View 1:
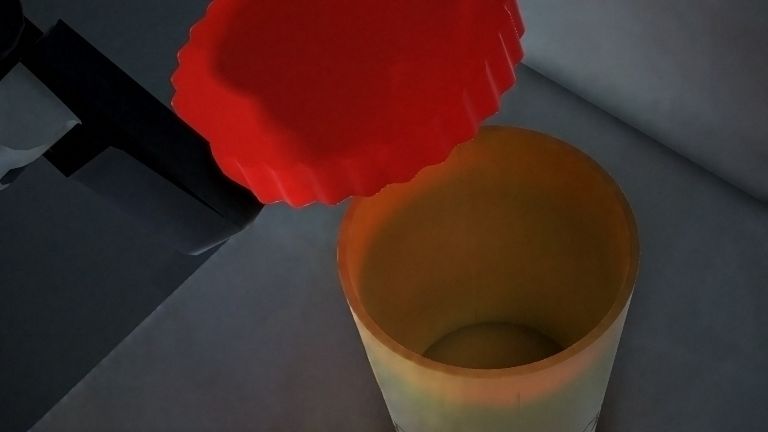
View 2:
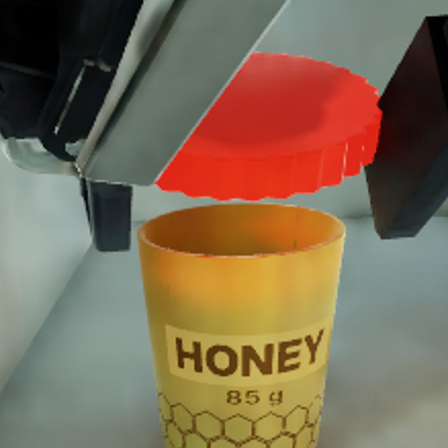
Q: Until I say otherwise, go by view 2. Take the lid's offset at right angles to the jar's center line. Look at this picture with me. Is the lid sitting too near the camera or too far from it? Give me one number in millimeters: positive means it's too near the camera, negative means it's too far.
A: +23 mm
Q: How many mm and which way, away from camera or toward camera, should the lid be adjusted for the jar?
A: 23 mm away from the camera.
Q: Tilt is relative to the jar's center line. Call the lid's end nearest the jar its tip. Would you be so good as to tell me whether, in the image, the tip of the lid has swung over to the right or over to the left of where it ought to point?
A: It has swung 2° over to the left.
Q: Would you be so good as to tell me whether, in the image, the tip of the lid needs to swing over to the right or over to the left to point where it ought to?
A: It needs to swing 2° over to the right.
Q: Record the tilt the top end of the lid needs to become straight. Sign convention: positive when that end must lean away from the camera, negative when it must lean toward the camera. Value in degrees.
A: 15°
